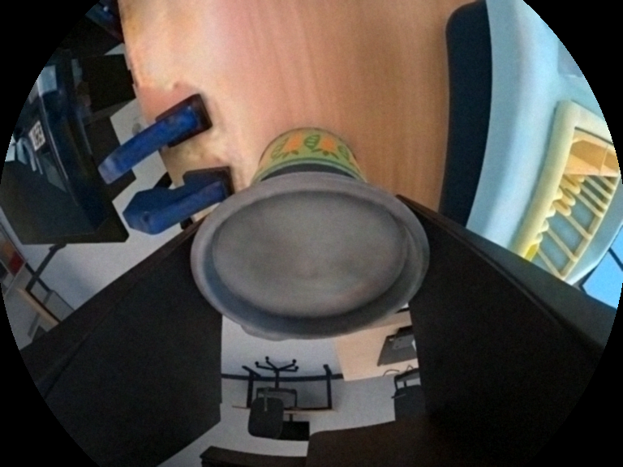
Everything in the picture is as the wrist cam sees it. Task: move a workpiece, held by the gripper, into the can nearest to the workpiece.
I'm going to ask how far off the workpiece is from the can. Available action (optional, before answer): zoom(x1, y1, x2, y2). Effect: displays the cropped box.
zoom(140, 50, 460, 370)
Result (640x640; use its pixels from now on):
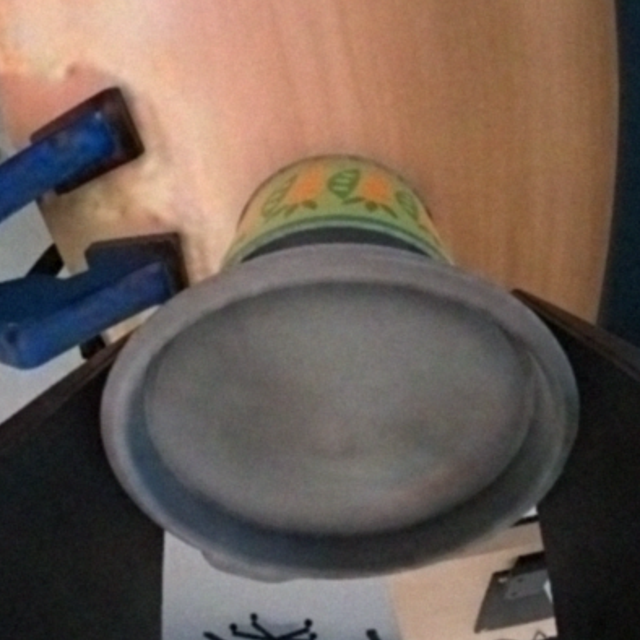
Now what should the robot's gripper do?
Shift the workpiece 12 mm away from the camera. Then push it straight in.
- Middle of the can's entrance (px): [338, 355]
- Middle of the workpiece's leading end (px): [340, 432]
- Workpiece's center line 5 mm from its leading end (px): [341, 458]
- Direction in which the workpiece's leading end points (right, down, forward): [-0.03, -0.63, 0.78]
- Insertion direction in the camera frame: [-0.02, -0.64, 0.76]
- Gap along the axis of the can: 33 mm
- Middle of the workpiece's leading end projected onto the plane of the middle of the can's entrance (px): [337, 310]
